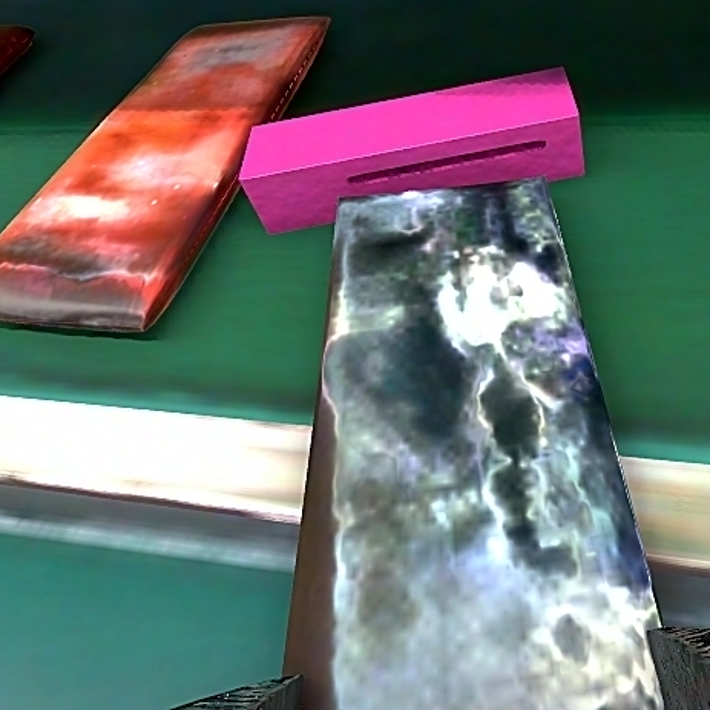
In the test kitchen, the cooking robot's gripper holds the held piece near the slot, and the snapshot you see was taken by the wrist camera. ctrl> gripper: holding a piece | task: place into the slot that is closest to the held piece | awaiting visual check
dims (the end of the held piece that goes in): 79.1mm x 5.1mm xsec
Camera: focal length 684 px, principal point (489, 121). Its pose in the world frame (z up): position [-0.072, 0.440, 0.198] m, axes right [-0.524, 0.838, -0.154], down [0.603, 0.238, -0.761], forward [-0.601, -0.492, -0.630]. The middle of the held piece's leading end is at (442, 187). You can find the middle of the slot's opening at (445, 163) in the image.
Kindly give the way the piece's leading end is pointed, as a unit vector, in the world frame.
[-0.78, -0.62, -0.05]
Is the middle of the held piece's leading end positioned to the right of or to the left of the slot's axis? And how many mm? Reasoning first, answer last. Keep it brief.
Leading end at (442, 187), slot at (445, 163)
Gap along the axis ≈ 11.6 mm
Pushed straight in, it lands at (441, 167)
Its miss has a component of 4.9 px to the left
Scale that way ≈ 2.55 px/mm
Offset = 4.9 / 2.55 = 1.9 mm
=> 1.9 mm left
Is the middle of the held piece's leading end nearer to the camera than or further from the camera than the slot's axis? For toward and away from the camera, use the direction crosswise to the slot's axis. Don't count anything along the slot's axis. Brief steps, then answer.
Leading end at (442, 187), slot at (445, 163)
Gap along the axis ≈ 11.6 mm
Pushed straight in, it lands at (441, 167)
Its miss has a component of 3.5 px further from the camera
Scale that way ≈ 1.89 px/mm
Offset = 3.5 / 1.89 = 1.9 mm
=> Further
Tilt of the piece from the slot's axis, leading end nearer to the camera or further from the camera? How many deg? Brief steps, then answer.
If it were straight, the piece would be seen about 44° from end-on
It's seen about 41° from end-on
Its back end leans 44 - 41 = 3° nearer to the camera, so its leading end points further from the camera
=> 3° further
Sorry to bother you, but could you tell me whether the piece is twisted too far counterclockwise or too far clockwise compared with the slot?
Clockwise
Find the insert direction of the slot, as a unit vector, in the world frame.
[-0.79, -0.62, 0.00]
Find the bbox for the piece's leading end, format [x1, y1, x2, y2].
[338, 174, 545, 198]
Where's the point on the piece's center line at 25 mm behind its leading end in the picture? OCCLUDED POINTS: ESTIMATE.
(446, 234)
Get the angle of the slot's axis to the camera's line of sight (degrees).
42
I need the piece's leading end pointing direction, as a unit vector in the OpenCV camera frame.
[-0.10, -0.58, 0.81]
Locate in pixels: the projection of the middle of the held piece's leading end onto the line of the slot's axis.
(447, 184)
